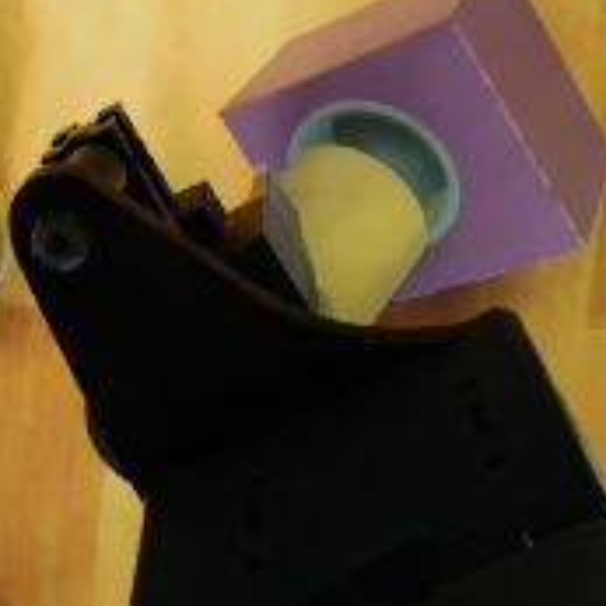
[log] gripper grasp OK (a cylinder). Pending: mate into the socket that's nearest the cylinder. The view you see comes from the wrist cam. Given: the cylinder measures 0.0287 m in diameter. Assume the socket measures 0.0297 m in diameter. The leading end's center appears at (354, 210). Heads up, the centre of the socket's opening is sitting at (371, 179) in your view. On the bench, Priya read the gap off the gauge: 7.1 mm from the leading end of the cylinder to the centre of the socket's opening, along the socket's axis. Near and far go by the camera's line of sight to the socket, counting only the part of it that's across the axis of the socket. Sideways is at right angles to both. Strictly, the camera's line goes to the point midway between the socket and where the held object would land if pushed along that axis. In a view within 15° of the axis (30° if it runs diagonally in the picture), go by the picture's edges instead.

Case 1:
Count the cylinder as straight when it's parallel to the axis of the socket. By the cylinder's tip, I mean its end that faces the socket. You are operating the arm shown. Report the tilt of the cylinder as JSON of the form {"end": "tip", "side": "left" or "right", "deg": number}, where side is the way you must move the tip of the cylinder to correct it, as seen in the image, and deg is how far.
{"end": "tip", "side": "left", "deg": 5}

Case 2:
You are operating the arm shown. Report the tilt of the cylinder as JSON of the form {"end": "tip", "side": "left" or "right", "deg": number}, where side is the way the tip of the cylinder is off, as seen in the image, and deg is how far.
{"end": "tip", "side": "right", "deg": 5}

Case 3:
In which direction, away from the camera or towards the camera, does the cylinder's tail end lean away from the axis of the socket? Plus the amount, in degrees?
8 degrees away

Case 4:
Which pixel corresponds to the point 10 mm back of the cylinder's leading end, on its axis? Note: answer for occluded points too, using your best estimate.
(327, 243)

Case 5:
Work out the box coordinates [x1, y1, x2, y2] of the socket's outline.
[298, 110, 448, 244]

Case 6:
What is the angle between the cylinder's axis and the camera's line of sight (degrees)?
50

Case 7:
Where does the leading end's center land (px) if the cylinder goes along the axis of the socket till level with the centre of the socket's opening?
(368, 189)
